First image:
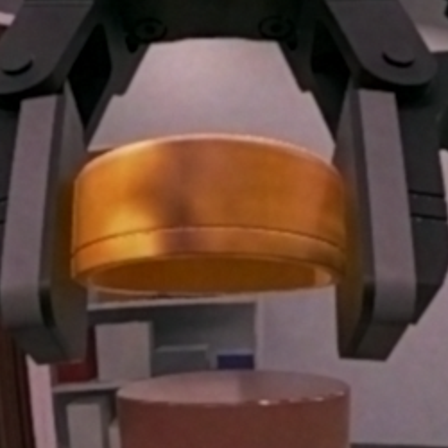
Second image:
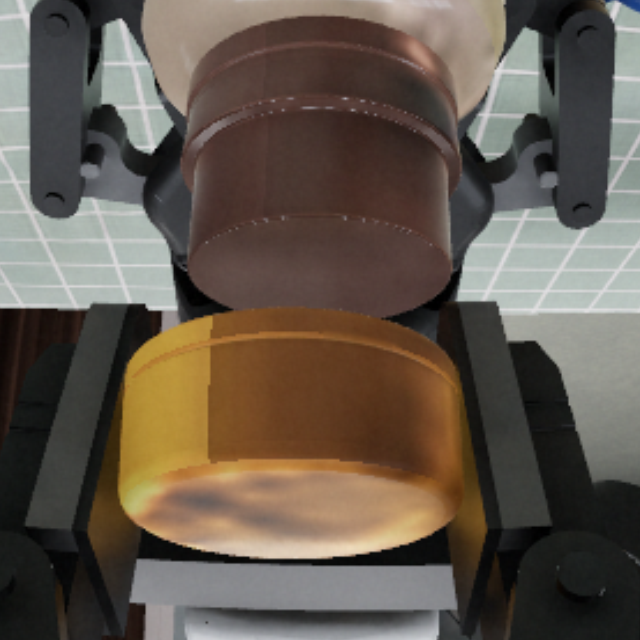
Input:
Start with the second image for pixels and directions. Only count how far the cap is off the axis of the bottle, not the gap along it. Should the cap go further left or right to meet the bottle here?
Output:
right
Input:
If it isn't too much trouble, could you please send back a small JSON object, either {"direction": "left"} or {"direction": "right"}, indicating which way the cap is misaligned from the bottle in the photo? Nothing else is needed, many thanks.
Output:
{"direction": "left"}
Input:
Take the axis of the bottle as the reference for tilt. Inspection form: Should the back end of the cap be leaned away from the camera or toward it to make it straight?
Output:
The back end should be leaned 8° away from the camera.
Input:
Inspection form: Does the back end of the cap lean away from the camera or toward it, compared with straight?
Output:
The back end leans 8° toward the camera.
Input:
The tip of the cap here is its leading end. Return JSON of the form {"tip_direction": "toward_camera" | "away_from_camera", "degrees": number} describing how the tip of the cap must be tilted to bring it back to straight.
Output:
{"tip_direction": "toward_camera", "degrees": 8}
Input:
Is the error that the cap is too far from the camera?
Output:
No
